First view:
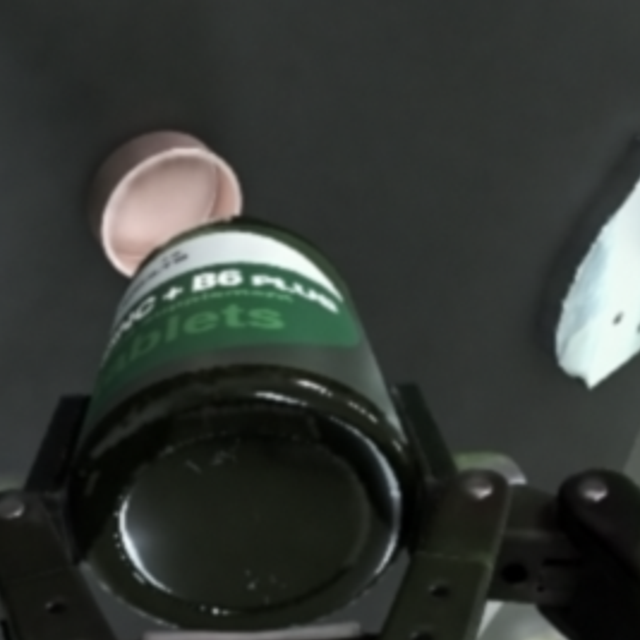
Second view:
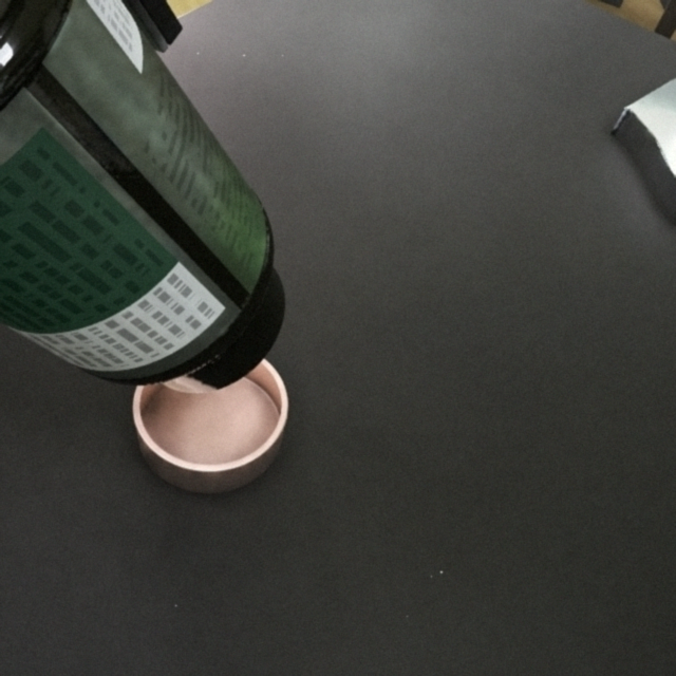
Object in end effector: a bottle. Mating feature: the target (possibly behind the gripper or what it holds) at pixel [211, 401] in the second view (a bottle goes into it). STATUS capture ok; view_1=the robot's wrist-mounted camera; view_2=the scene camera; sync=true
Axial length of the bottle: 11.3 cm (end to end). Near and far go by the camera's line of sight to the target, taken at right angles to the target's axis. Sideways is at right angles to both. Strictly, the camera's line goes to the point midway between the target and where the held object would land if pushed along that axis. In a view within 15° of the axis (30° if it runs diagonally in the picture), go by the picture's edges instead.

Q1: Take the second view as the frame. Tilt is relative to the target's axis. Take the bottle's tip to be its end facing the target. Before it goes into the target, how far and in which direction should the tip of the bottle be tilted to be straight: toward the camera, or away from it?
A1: 10.8° toward the camera

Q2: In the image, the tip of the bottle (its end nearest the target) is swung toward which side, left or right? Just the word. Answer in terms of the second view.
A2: right

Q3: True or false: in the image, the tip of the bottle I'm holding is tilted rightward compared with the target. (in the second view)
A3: True

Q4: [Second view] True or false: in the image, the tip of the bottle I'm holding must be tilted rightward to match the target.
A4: False
